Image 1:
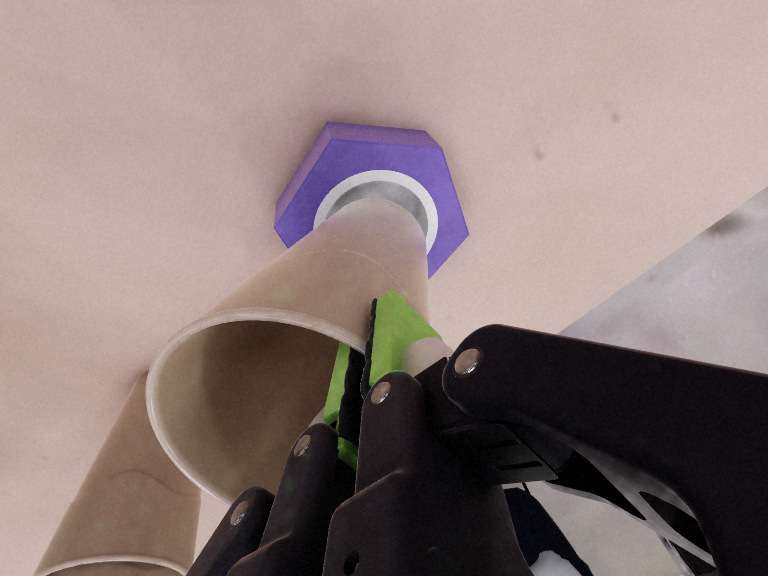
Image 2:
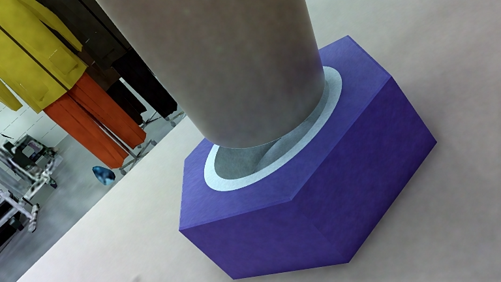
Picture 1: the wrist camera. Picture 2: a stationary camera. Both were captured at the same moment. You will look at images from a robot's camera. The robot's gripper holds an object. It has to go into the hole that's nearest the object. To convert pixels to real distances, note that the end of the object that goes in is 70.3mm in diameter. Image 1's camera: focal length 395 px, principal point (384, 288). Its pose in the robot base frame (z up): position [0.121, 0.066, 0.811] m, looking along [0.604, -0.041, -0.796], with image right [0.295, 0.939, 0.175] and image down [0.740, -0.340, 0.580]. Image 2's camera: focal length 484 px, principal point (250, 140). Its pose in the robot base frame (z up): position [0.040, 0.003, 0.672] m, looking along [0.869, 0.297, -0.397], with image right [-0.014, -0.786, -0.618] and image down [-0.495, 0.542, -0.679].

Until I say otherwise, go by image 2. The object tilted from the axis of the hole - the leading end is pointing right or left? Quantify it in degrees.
11 deg left

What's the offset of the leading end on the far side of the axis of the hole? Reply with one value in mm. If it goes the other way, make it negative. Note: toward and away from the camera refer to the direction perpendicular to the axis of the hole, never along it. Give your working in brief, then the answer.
Image 2: leading end at (260, 99), hole at (268, 124)
Image 1: leading end at (375, 247), hole at (377, 231)
Let g be the gap along the axis, d the offset away from image 2's camera, and s the offset to the right in image 2
s ≈ 5.1 mm
In image 2 it looks 12.3 mm out along the axis: 0.92 g + 0.4 d = 12.3
In image 1 it looks 9.4 mm out along the axis: 0.49 g + 0.84 d + 0.24 s = 9.4
Solving: g = 12.2 mm, d = 2.6 mm
Answer: 2.6

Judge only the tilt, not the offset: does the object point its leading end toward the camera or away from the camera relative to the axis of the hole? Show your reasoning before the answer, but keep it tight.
If it were straight, the object would be seen about 70° from end-on
It's seen about 53° from end-on
Its rear end leans 70 - 53 = 17° toward the camera, so its leading end points away from the camera
Answer: away

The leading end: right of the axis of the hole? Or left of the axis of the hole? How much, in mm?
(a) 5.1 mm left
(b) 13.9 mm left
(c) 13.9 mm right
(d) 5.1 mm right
d
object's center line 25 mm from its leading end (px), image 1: (368, 262)
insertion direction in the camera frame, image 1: [-0.18, -0.58, 0.80]
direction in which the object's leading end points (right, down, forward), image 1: [0.15, -0.45, 0.88]
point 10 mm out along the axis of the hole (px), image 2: (256, 110)
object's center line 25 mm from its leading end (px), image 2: (240, 60)
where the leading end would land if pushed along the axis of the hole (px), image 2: (275, 116)
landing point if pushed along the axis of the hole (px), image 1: (372, 238)

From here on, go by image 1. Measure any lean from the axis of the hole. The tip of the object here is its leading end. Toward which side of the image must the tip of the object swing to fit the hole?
Left
